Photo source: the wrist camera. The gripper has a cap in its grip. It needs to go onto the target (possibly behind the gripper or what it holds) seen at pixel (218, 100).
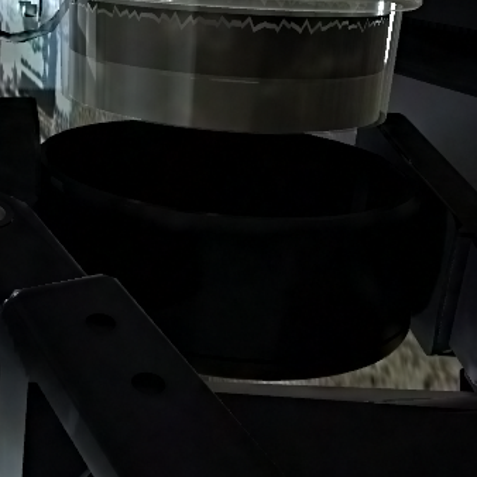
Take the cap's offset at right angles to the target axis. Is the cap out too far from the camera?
No

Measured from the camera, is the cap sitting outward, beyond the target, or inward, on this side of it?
Inward

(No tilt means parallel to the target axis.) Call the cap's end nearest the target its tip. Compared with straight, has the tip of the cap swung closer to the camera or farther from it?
closer

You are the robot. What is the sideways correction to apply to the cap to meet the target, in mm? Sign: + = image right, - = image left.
-0.8 mm

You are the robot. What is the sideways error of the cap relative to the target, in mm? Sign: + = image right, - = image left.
+0.8 mm
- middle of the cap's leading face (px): [220, 160]
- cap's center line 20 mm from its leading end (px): [212, 291]
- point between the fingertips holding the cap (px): [190, 144]
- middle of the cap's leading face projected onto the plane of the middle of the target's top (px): [223, 109]
